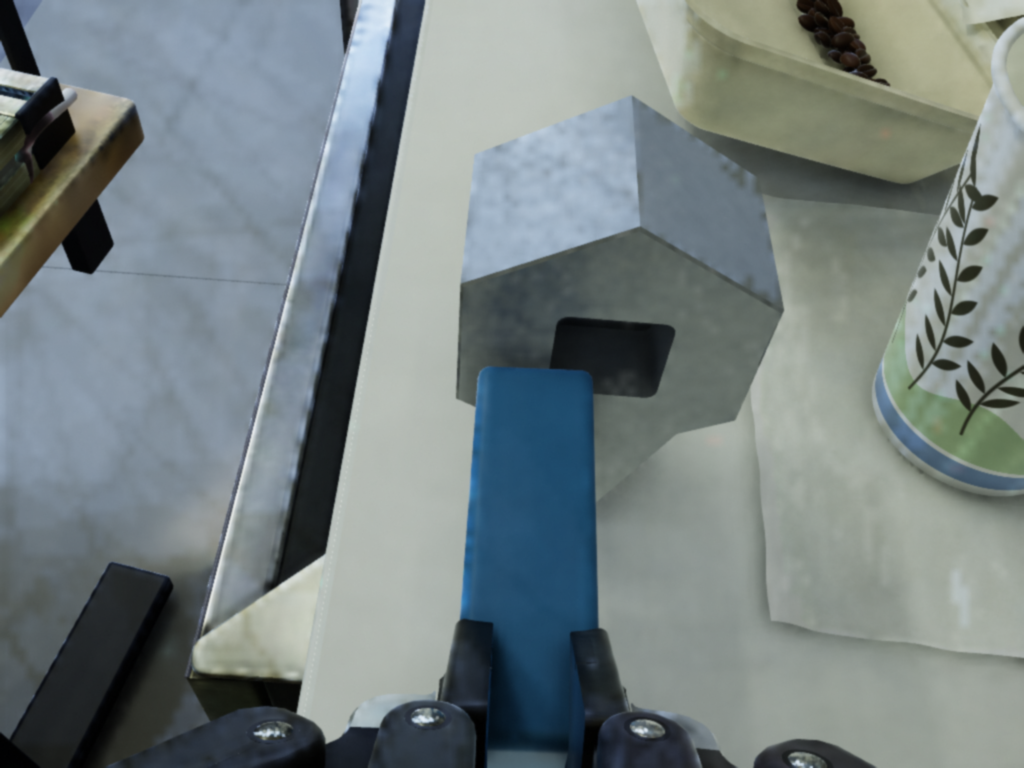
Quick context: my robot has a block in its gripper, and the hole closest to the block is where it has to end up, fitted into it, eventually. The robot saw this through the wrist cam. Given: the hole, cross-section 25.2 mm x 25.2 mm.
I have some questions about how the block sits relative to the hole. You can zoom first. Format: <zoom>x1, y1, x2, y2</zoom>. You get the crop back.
<zoom>290, 168, 890, 768</zoom>
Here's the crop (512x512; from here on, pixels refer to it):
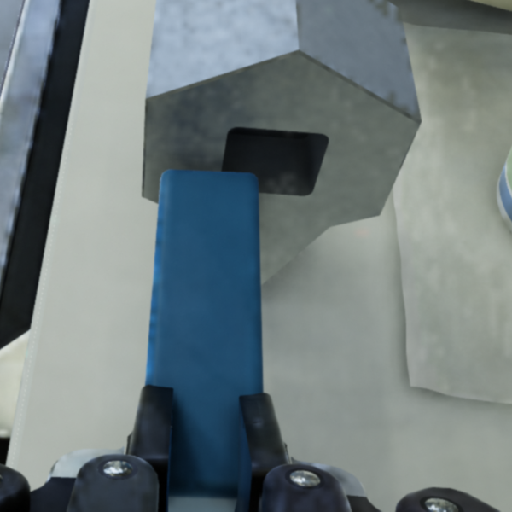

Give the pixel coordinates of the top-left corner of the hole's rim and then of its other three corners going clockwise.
[228, 126], [331, 134], [311, 196], [218, 189]

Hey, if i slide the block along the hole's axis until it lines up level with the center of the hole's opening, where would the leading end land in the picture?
[208, 171]

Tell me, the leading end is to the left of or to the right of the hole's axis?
left

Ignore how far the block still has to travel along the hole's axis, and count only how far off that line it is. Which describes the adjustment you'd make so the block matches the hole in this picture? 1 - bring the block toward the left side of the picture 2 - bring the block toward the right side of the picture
2

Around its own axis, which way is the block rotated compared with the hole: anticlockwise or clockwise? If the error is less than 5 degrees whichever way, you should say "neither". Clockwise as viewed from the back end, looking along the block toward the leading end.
neither

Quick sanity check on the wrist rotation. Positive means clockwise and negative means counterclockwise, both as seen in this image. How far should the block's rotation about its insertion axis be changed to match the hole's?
3°

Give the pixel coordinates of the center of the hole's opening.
[272, 163]

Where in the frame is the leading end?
[208, 196]

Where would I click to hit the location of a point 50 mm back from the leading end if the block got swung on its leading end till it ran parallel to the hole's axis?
[201, 379]

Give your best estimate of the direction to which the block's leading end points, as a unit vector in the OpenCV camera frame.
[0.04, -0.78, 0.62]

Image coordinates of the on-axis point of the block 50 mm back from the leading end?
[203, 380]

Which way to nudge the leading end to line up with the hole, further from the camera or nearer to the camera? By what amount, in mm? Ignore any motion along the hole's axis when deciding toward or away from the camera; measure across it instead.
nearer, 3.6 mm

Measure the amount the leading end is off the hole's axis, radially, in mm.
16.7 mm
